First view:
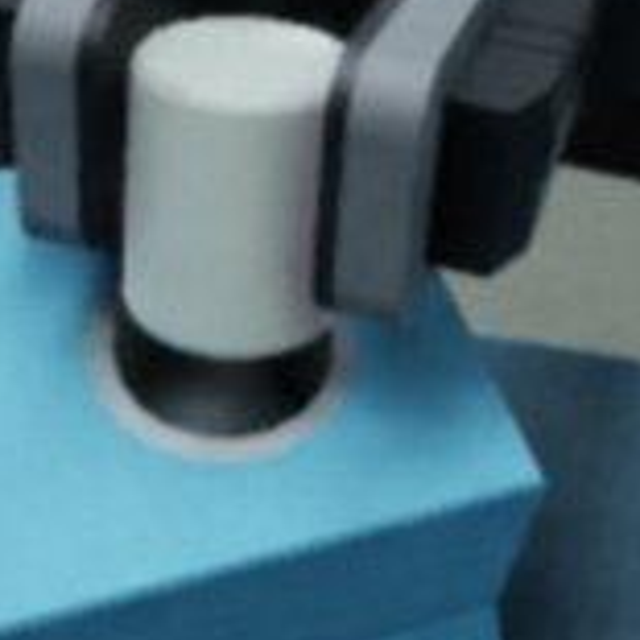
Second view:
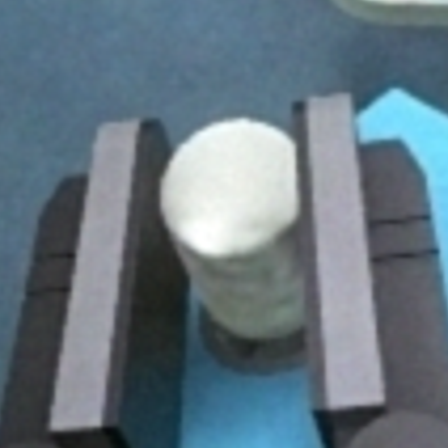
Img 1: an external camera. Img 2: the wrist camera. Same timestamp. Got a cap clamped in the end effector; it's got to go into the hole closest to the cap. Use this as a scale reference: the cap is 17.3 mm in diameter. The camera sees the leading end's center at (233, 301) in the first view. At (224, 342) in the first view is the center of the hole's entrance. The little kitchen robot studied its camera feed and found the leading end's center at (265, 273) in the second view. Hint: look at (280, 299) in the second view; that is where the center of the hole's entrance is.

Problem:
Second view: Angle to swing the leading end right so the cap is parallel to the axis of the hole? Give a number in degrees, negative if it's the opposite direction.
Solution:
1
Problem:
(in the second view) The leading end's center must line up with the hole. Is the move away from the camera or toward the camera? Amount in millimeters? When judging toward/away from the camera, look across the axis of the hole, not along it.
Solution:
away, 0.3 mm
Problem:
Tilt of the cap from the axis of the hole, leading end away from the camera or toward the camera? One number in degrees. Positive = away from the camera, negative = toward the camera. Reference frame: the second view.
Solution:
19
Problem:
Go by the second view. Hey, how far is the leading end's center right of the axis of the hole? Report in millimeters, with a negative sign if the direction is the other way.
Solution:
-0.3
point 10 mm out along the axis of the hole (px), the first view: (233, 264)
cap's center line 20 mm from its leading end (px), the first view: (248, 72)
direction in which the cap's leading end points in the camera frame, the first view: [-0.10, 0.92, 0.37]
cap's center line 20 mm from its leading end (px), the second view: (234, 188)
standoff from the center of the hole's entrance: 5.1 mm
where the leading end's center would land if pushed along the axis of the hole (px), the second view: (278, 302)
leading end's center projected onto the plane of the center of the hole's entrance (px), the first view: (229, 339)
